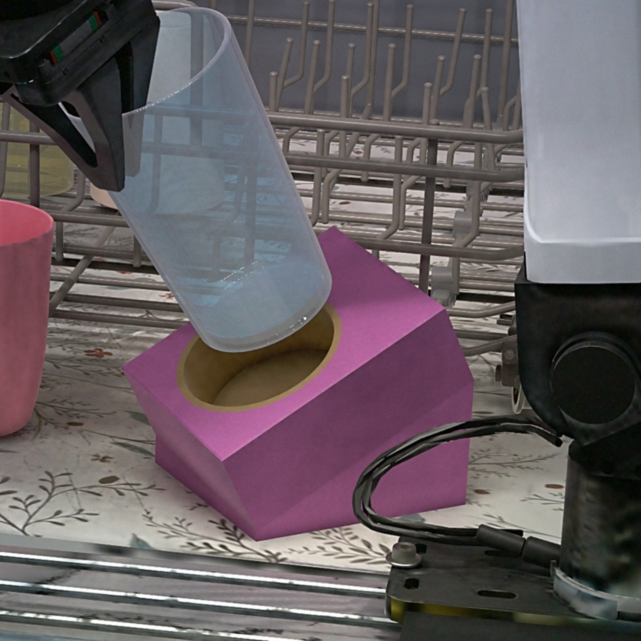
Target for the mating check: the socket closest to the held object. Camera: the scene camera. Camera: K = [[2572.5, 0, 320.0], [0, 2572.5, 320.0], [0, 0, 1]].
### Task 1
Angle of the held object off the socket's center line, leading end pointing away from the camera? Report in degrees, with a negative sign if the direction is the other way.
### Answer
-4
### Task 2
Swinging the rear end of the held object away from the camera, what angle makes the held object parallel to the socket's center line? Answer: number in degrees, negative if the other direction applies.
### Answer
-4
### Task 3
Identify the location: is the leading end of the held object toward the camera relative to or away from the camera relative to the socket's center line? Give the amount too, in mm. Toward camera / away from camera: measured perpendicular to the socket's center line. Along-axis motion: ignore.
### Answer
away, 16 mm
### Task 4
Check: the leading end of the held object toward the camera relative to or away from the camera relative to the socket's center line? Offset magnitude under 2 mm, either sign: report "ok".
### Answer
away
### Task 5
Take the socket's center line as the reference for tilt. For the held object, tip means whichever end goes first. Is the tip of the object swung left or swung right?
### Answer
It's swung right.
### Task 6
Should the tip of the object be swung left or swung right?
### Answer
It should be swung left.
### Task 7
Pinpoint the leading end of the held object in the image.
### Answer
[266, 306]
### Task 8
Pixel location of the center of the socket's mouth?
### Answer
[258, 350]
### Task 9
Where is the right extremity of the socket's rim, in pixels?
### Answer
[331, 317]
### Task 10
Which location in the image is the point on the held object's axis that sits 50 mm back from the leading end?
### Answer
[222, 221]
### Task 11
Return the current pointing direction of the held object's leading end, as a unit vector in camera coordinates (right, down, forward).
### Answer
[0.38, 0.76, 0.53]
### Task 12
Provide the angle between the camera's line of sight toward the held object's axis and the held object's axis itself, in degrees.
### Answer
59°
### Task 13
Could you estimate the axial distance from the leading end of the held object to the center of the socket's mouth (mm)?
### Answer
9 mm
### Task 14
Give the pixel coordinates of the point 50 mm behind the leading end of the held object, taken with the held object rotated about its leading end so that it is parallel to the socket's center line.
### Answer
[228, 223]
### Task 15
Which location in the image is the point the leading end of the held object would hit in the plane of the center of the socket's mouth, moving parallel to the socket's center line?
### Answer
[272, 321]
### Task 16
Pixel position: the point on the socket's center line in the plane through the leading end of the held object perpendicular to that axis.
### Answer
[251, 335]
